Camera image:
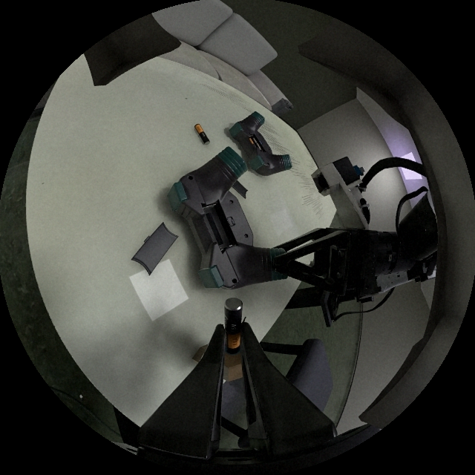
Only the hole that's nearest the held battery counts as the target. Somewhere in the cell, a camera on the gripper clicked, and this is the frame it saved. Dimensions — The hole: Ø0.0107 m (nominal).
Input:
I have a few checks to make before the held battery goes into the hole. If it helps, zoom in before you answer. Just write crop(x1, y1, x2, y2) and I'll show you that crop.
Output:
crop(200, 290, 300, 390)
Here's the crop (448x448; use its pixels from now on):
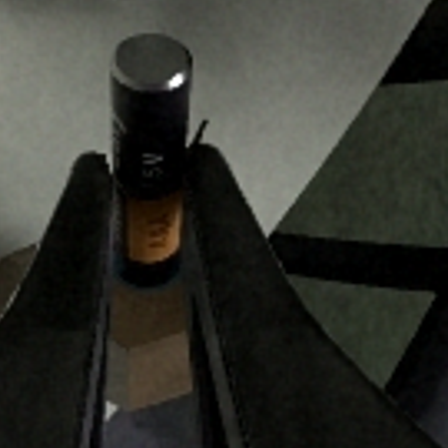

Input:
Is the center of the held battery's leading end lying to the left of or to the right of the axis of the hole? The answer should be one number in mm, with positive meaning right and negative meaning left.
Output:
0

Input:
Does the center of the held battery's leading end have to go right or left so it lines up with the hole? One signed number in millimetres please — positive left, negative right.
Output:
0

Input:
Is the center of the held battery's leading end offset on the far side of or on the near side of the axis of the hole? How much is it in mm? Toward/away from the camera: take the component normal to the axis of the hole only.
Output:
Far side, 2 mm

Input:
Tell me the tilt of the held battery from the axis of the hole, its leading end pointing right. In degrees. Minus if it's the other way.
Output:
+1

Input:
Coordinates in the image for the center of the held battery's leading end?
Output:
(147, 247)

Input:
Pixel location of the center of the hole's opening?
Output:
(147, 259)

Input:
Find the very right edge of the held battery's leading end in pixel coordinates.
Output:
(178, 248)

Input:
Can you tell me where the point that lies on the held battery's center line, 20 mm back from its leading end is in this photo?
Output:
(148, 176)

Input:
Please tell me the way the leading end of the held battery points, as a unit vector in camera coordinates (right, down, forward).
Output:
[-0.03, 0.93, 0.37]

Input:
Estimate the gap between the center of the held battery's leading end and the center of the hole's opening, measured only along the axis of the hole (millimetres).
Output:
1 mm

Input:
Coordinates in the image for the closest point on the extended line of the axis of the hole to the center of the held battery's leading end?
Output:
(147, 255)

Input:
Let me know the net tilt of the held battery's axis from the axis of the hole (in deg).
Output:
1°
